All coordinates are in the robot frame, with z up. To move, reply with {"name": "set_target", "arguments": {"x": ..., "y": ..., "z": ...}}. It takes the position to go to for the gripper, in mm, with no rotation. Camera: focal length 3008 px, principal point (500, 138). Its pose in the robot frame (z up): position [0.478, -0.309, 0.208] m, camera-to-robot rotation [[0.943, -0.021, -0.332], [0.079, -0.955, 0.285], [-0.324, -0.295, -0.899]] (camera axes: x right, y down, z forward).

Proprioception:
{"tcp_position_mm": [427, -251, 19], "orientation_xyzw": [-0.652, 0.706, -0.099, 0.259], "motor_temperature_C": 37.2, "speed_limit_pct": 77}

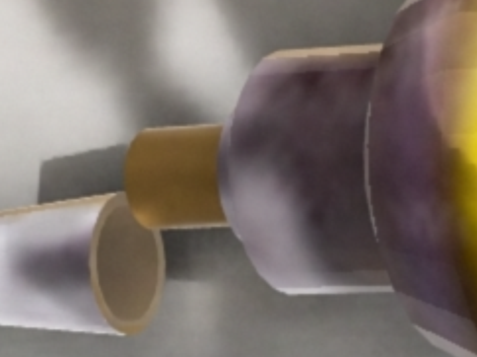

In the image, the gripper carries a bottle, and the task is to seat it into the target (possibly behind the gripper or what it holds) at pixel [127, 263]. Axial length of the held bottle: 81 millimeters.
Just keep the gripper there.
{"name": "set_target", "arguments": {"x": 427, "y": -251, "z": 19}}
